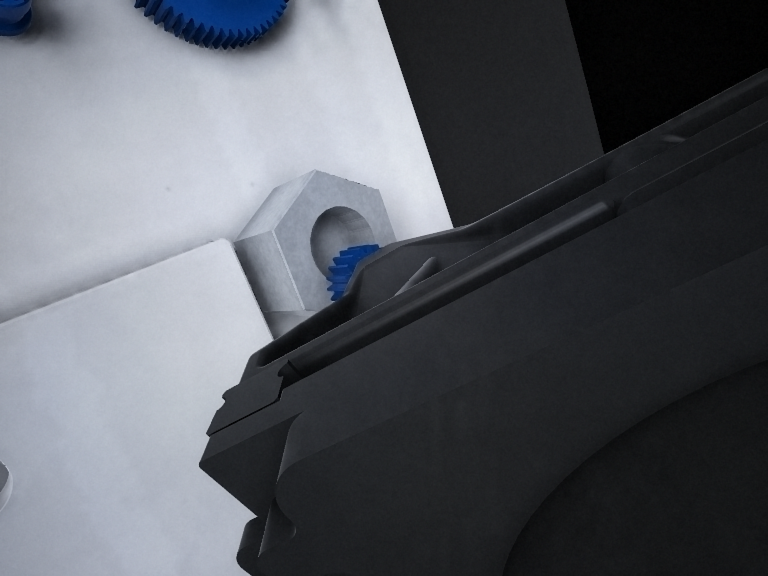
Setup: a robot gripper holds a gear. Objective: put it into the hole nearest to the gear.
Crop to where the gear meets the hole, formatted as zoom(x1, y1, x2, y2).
zoom(210, 180, 500, 470)
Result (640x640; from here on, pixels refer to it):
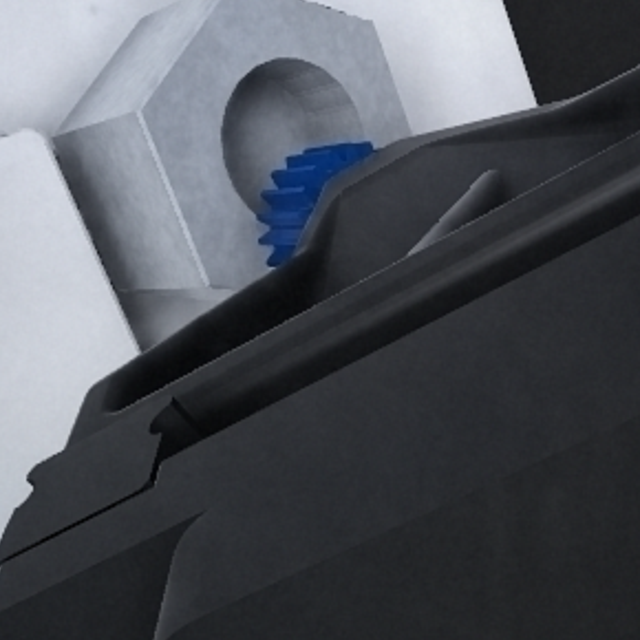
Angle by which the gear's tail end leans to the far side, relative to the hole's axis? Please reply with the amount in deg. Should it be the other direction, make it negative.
-1
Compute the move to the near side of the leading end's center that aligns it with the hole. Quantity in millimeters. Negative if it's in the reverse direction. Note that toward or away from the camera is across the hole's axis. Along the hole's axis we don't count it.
1
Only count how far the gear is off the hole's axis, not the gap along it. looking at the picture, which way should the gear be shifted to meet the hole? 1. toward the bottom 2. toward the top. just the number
2
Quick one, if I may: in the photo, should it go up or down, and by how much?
Up, 12 mm
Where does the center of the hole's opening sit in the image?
(297, 144)
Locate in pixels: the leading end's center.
(321, 223)
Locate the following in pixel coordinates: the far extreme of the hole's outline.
(364, 136)
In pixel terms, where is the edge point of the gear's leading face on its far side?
(380, 212)
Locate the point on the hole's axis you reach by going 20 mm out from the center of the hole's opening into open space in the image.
(383, 126)
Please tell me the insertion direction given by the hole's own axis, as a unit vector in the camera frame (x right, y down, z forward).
[-0.63, 0.05, 0.77]
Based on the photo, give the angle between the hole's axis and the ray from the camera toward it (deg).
35
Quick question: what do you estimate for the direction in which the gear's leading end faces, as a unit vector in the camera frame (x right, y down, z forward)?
[-0.62, 0.02, 0.79]
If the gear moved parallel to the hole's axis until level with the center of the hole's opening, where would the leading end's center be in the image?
(313, 224)
